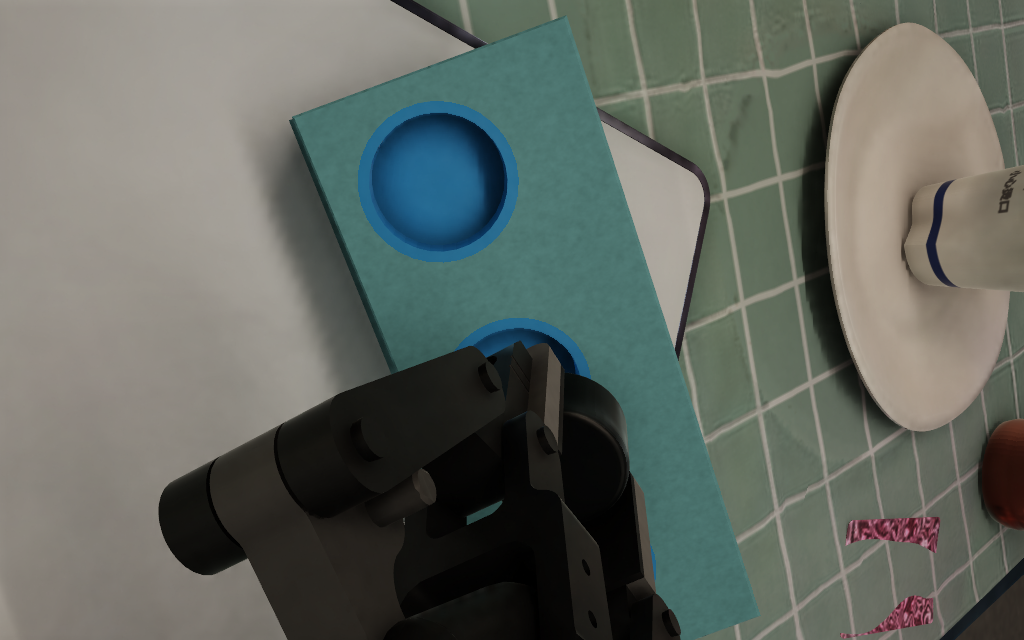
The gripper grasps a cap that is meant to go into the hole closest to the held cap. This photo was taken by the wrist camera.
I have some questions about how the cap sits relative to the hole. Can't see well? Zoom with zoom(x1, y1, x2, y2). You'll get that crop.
zoom(360, 290, 680, 610)
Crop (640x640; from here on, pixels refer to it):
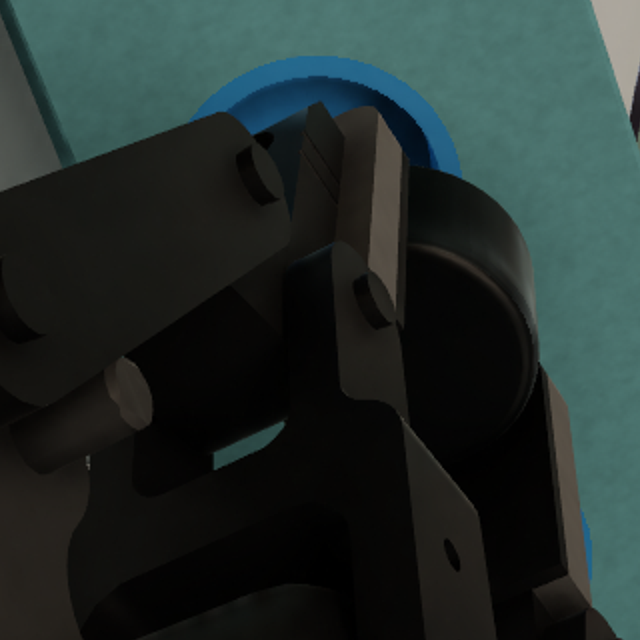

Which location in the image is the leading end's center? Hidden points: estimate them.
[397, 281]

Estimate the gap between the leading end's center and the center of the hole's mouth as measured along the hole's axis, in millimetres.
30.8

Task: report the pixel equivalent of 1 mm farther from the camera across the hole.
7.3

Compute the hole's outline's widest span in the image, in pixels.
260

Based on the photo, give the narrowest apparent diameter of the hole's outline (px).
245

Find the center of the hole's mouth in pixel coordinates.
[314, 202]

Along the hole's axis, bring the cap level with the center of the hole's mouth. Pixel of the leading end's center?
[366, 196]

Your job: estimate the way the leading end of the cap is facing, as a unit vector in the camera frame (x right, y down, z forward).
[0.05, -0.43, 0.90]

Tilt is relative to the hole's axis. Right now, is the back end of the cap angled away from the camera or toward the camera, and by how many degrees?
Away from the camera, 9 degrees

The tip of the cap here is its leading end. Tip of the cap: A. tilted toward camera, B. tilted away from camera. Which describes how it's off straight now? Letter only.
A

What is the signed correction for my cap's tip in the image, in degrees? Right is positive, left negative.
-11°

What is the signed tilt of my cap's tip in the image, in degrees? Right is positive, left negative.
11°

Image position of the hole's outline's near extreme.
[275, 82]
